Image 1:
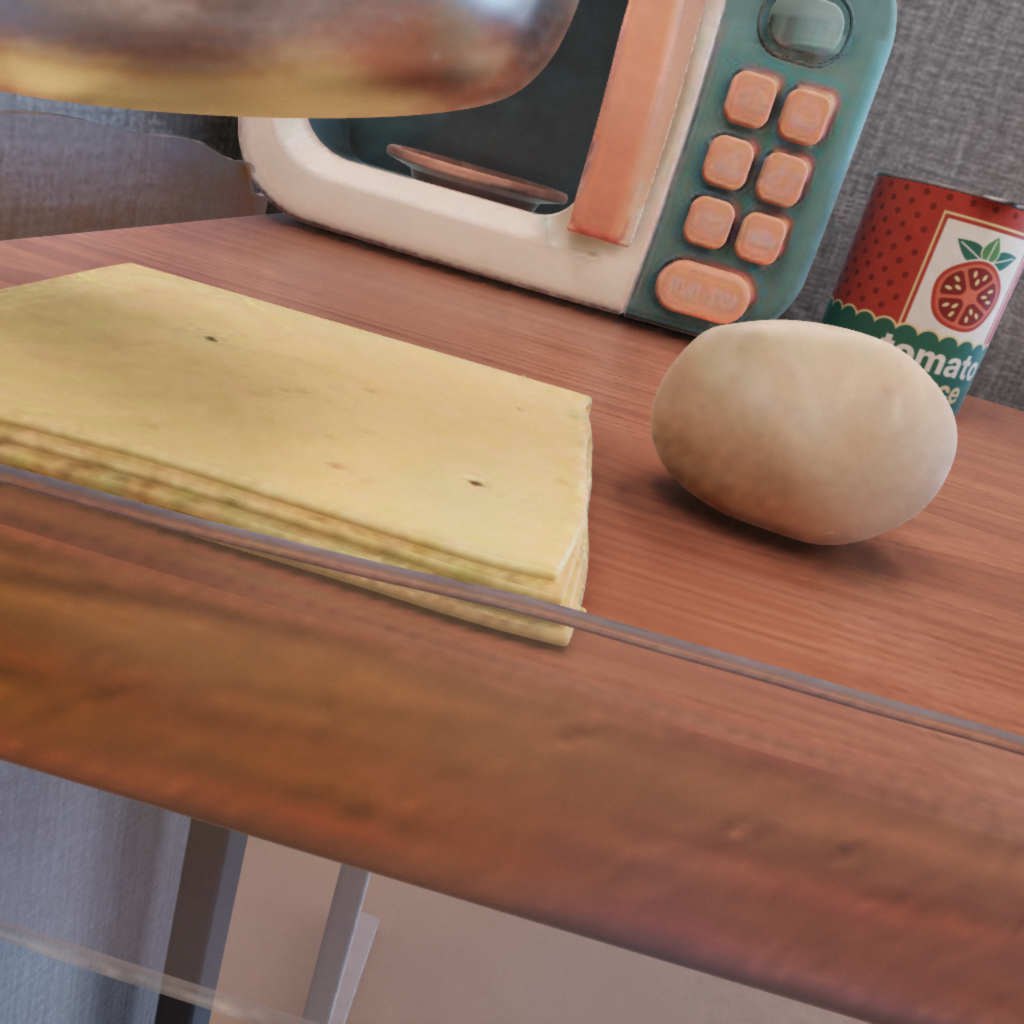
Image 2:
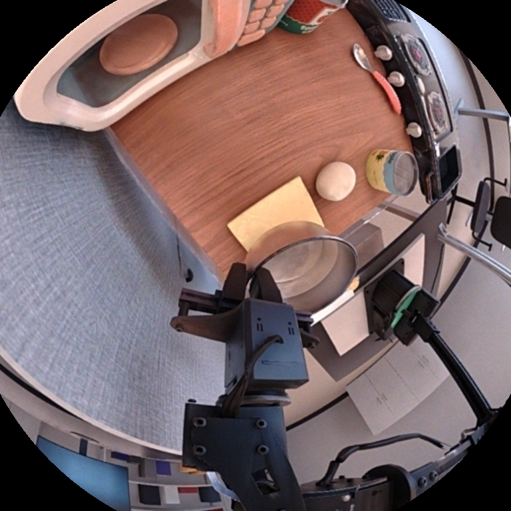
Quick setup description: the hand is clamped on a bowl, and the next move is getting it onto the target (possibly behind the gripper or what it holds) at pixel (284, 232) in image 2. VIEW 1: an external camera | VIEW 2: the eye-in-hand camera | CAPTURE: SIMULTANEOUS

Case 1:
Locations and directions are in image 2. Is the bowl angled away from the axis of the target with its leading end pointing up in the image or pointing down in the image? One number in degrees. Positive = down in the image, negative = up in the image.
-14
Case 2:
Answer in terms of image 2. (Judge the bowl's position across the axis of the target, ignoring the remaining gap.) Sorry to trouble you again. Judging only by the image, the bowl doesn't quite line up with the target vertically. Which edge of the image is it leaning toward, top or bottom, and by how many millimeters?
Bottom, 10 mm
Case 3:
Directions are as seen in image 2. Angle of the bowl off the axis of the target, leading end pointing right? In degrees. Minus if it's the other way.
2
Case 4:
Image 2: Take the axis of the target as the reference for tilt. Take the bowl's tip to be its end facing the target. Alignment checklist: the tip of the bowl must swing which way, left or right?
left
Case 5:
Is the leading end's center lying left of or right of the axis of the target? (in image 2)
Left
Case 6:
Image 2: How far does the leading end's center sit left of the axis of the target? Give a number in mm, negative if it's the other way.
13
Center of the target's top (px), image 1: (288, 372)
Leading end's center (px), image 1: (235, 73)
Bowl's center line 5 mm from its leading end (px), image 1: (232, 37)
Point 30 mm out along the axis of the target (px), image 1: (322, 193)
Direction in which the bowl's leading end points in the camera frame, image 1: [-0.08, 0.85, 0.52]
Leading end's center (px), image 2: (287, 255)
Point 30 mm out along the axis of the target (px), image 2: (293, 241)
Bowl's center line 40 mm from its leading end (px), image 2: (300, 282)
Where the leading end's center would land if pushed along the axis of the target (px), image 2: (274, 240)
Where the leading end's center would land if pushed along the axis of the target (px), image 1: (194, 347)
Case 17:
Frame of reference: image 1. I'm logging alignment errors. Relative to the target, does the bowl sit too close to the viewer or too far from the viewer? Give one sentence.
It sits too far from the viewer.
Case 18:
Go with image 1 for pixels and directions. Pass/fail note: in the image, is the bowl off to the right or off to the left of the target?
Off to the left
